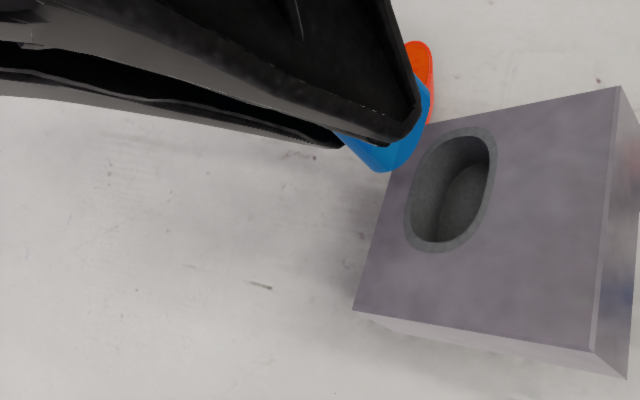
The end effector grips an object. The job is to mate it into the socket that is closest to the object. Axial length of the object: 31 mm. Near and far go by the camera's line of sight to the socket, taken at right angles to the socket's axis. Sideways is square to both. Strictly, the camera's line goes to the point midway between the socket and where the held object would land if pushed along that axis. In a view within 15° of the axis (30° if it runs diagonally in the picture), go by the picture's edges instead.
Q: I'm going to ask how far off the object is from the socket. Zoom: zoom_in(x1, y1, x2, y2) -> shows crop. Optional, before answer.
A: zoom_in(280, 40, 580, 340)
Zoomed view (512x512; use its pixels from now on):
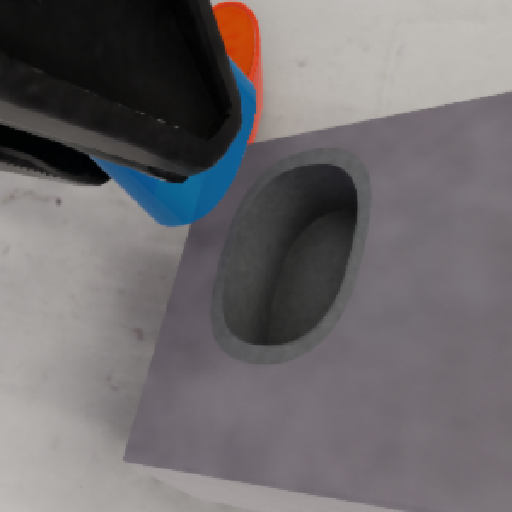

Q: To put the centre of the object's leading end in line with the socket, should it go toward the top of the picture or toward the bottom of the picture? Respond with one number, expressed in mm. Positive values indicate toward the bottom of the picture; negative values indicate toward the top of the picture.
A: +2.3

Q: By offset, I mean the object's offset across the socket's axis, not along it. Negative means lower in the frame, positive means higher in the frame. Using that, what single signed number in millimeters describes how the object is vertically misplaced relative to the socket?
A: +2.3 mm

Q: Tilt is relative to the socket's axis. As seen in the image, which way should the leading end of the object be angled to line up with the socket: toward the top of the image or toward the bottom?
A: top

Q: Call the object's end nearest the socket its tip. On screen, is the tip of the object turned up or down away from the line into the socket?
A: down

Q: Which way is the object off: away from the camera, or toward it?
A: away

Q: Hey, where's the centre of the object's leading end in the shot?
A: (202, 150)

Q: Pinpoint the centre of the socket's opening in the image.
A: (287, 251)

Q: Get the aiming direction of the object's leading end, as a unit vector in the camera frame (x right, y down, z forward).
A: [0.65, 0.49, 0.59]

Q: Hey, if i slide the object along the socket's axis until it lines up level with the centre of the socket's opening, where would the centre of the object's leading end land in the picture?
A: (277, 222)
